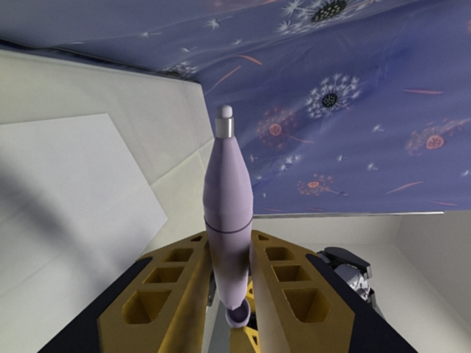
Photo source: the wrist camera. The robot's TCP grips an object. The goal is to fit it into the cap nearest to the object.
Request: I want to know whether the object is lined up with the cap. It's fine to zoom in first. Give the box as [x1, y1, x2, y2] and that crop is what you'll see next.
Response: [190, 250, 290, 350]
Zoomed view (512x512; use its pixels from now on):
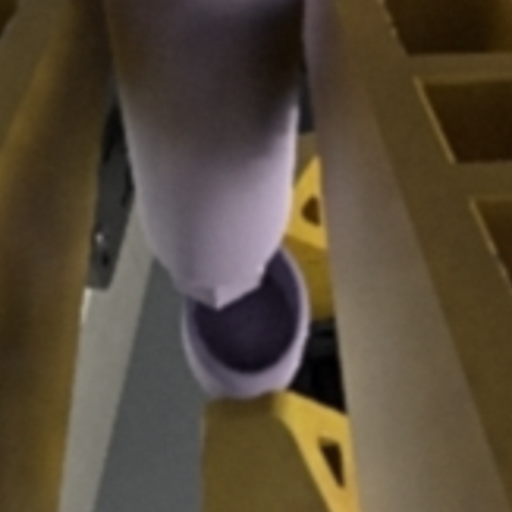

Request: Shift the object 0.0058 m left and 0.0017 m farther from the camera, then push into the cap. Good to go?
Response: Not yet. That move goes the wrong way. Swing the object's rear end 3° right, pivoting on its leading end. Shift the object 0.0058 m right and 0.0017 m farther from the camera. Then slide it straight in.

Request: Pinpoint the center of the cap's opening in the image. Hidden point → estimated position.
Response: [246, 301]

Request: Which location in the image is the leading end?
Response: [216, 236]

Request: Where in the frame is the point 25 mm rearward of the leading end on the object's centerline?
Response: [213, 157]

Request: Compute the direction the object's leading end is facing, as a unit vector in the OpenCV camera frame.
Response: [0.01, 0.85, 0.53]

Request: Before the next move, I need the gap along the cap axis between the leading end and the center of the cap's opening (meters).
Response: 0.0279

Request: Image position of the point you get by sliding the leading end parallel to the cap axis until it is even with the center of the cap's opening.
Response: [211, 307]

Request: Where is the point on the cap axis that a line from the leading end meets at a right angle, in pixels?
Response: [256, 230]

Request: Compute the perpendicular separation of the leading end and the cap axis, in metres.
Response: 0.0061
